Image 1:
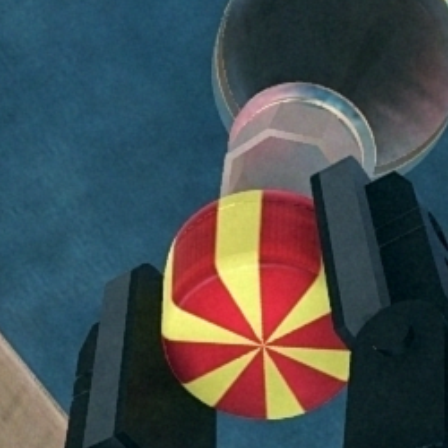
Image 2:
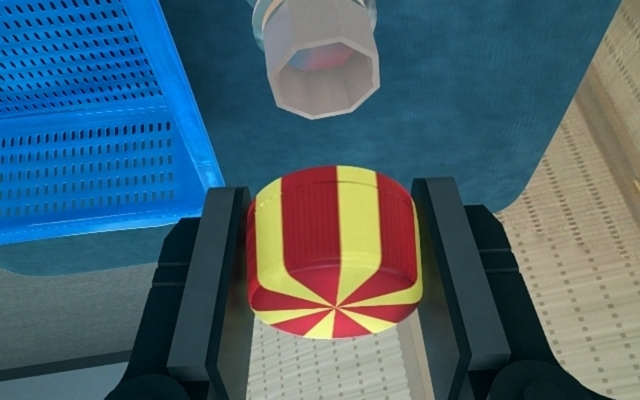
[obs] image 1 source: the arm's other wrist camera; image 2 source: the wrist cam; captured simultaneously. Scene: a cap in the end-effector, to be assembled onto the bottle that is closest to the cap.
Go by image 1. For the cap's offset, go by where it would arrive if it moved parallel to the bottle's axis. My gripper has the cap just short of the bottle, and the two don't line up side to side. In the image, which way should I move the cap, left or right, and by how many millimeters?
Left, 2 mm
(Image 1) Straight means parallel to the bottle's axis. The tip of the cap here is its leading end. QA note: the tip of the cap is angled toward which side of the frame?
Left
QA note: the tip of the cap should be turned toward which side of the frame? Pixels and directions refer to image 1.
Right
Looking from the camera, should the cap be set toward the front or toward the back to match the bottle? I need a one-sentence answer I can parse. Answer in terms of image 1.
It should be set toward the back.
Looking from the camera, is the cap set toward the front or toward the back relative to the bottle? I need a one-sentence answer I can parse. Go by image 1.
It is set toward the front.
